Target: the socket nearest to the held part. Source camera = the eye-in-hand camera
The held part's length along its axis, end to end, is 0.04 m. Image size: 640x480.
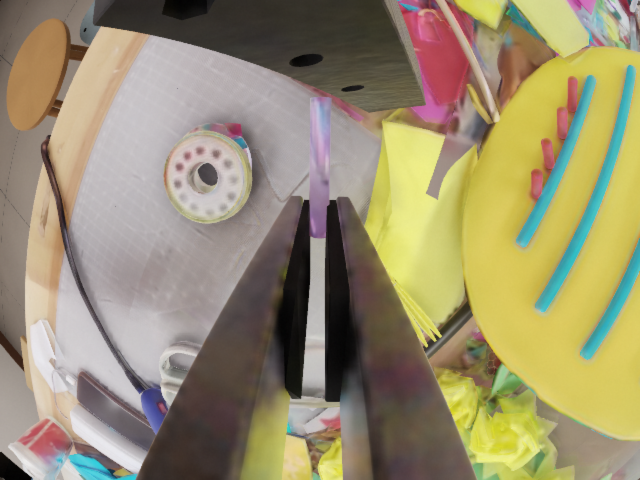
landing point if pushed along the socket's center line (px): (315, 64)
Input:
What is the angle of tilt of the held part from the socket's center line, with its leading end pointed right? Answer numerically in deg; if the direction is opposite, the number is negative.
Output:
9
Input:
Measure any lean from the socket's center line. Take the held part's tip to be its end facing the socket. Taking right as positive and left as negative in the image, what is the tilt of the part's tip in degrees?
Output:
9°
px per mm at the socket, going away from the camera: 1.3
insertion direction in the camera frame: [-0.14, -0.96, -0.25]
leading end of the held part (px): (320, 97)
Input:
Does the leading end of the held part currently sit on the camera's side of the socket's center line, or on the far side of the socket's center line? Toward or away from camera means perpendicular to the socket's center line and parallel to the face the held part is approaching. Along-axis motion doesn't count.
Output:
far side
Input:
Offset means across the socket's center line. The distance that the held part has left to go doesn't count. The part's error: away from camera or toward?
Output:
Away from the camera.
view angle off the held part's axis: 82°
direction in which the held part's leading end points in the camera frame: [0.01, -0.94, -0.34]
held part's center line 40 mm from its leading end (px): (318, 233)
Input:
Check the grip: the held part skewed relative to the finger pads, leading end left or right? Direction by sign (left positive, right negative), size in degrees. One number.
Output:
0
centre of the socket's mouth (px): (306, 60)
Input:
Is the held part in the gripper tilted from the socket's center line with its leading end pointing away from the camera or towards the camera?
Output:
towards
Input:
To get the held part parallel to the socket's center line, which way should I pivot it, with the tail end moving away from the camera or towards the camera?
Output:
towards
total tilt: 10°
